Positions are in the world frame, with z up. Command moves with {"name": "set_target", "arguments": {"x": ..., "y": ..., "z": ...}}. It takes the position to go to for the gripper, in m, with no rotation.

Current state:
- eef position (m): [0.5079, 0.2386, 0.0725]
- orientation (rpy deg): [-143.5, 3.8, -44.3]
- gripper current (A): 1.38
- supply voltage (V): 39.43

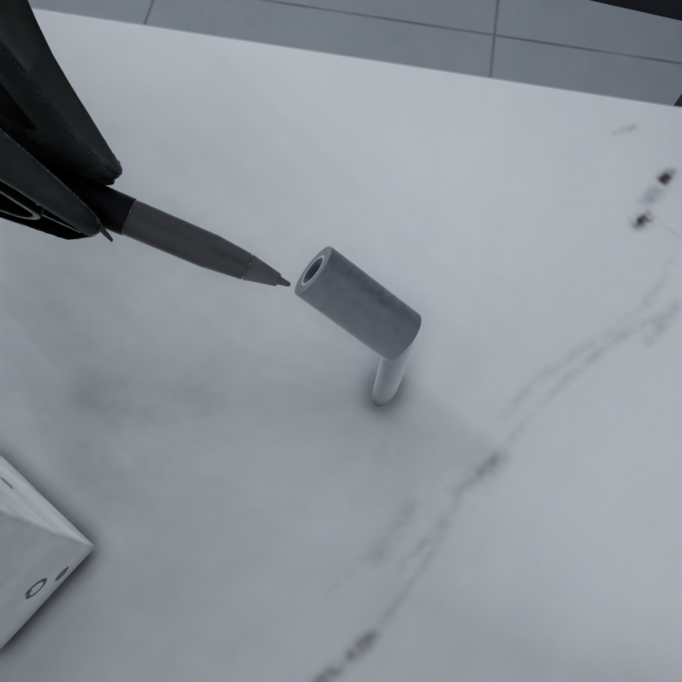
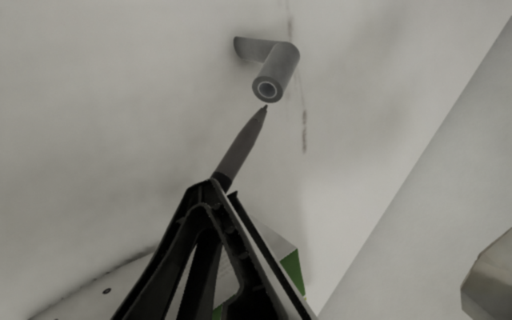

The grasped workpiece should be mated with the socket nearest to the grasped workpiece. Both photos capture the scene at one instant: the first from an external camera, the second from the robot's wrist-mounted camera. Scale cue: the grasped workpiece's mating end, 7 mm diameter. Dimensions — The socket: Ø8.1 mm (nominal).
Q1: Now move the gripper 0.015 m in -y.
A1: {"name": "set_target", "arguments": {"x": 0.5079, "y": 0.2236, "z": 0.0725}}
